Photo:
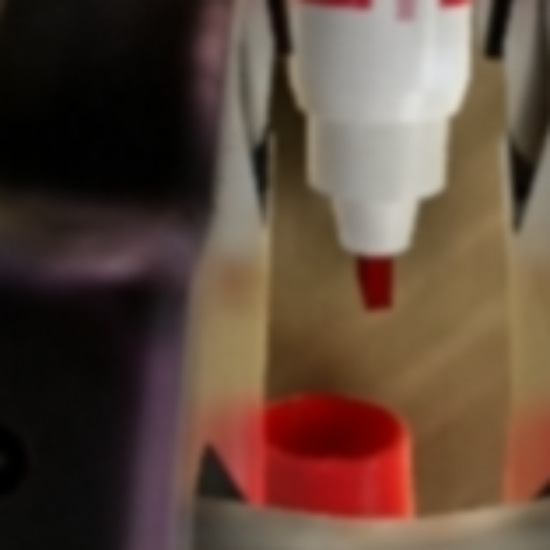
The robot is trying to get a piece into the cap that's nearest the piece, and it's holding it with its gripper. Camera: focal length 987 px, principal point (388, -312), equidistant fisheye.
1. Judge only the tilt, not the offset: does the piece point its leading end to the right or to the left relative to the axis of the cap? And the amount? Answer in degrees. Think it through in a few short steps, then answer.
Leading end at (375, 305)
20 mm back along its center line: (380, 114)
If it were straight, that would be at (380, 112)
The difference has a component of 0.7 px to the left
At about 10.7 px/mm, that's 0.7 / 10.7 = 0.1 mm
Its back end leans asin(0.1 / 20) = 0° that way
Answer: 0°

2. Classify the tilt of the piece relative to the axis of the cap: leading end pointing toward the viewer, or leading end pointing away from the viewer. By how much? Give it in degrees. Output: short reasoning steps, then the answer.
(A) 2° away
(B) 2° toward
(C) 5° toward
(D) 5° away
If it were straight, the piece would be seen about 68° from end-on
It's seen about 66° from end-on
Its back end leans 68 - 66 = 2° toward the viewer, so its leading end points away from the viewer
Answer: A

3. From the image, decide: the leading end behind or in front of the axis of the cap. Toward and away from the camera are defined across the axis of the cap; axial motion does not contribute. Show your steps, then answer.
Leading end at (375, 305), cap at (328, 427)
Gap along the axis ≈ 13.6 mm
Pushed straight in, it lands at (372, 421)
Its miss has a component of 7.2 px away from the viewer
Scale that way ≈ 4.49 px/mm
Offset = 7.2 / 4.49 = 1.6 mm
Answer: behind

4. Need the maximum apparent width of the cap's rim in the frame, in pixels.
142

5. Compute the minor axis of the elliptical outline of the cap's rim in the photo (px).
63

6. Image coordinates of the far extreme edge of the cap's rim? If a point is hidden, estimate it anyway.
(330, 398)

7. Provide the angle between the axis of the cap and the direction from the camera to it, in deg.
61

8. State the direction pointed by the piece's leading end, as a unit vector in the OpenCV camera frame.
[-0.02, 0.98, -0.20]
